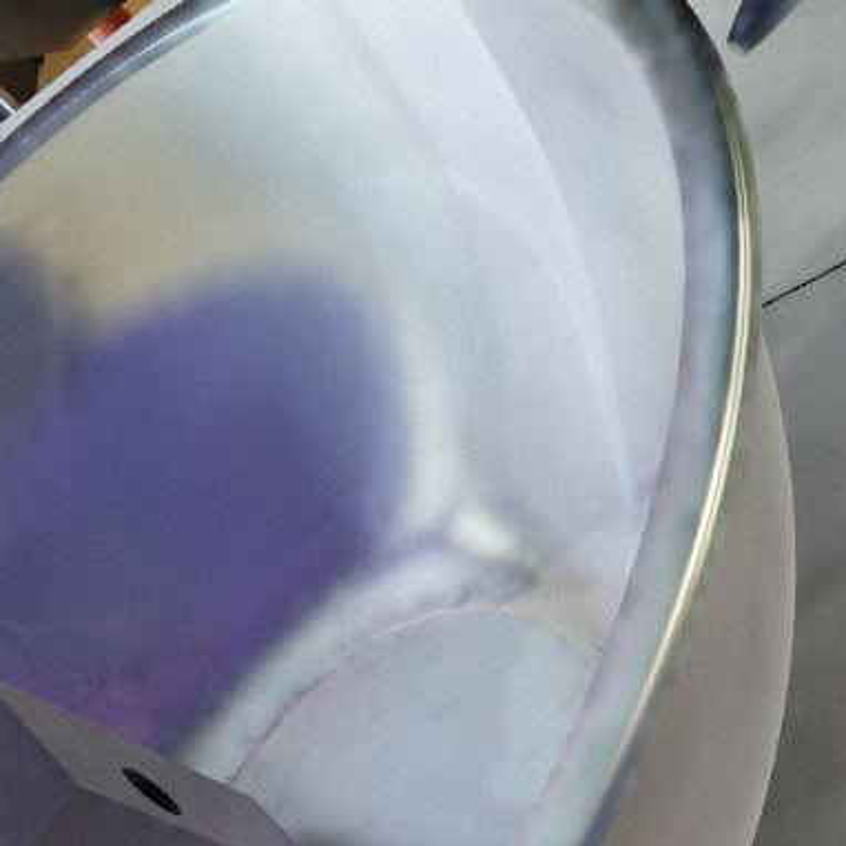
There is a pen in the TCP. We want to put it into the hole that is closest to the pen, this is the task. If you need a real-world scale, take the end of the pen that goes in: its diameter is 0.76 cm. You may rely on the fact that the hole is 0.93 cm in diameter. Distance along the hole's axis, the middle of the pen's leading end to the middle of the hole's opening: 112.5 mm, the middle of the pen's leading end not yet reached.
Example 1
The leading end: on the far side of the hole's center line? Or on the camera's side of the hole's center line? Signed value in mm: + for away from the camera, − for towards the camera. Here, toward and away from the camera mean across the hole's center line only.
-3.6

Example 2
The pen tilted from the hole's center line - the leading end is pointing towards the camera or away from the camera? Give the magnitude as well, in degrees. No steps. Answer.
Away, 3°
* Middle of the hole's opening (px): (151,791)
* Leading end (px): (735,48)
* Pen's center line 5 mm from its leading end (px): (761,11)
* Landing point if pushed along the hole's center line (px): (137,787)
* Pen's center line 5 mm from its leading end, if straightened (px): (763,13)
